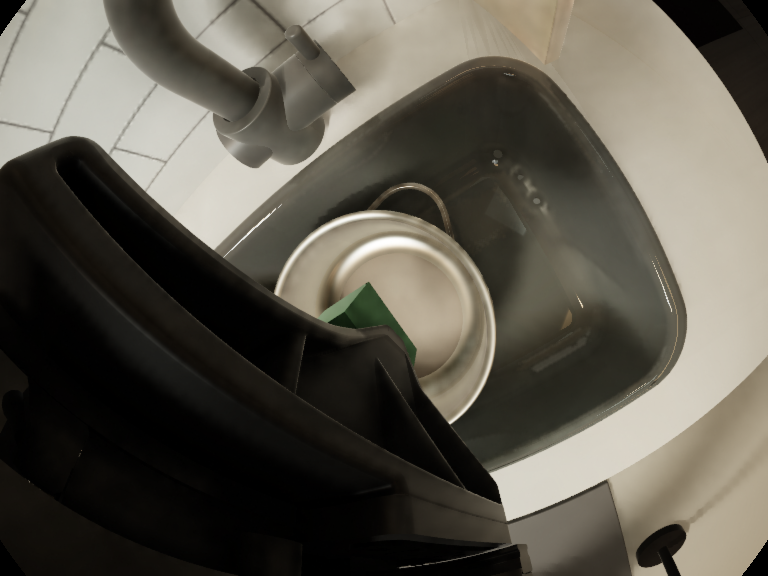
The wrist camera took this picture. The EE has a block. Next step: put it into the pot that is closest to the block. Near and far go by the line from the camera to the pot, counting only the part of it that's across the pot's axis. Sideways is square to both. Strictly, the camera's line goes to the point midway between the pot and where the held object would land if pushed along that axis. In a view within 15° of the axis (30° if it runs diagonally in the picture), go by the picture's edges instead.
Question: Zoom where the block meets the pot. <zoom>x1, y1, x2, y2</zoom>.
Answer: <zoom>200, 130, 630, 560</zoom>
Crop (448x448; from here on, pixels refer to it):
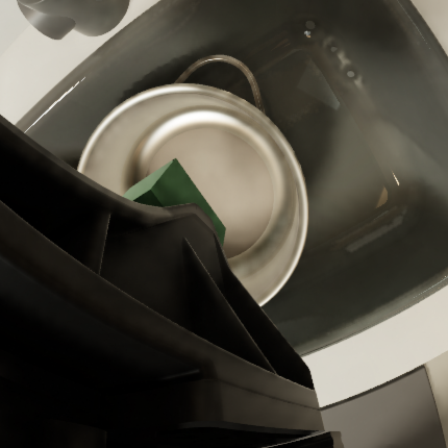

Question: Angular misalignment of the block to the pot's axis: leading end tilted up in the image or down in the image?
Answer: Up

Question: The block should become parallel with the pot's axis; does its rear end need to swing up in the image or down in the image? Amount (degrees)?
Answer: 15 degrees up

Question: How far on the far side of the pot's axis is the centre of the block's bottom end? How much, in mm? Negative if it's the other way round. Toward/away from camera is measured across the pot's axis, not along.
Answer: -5.4

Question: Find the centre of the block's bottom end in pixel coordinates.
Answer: (177, 208)

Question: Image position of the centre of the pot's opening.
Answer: (176, 213)

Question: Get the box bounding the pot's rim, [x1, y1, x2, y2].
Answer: [78, 90, 303, 321]

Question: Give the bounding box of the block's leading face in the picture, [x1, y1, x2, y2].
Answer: [129, 157, 226, 253]

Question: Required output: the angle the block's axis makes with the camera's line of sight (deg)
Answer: 27

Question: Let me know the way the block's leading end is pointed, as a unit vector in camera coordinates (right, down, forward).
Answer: [0.17, -0.29, 0.94]

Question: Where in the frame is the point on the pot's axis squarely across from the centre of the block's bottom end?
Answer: (169, 217)

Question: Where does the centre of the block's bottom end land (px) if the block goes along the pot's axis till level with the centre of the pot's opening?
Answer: (184, 204)
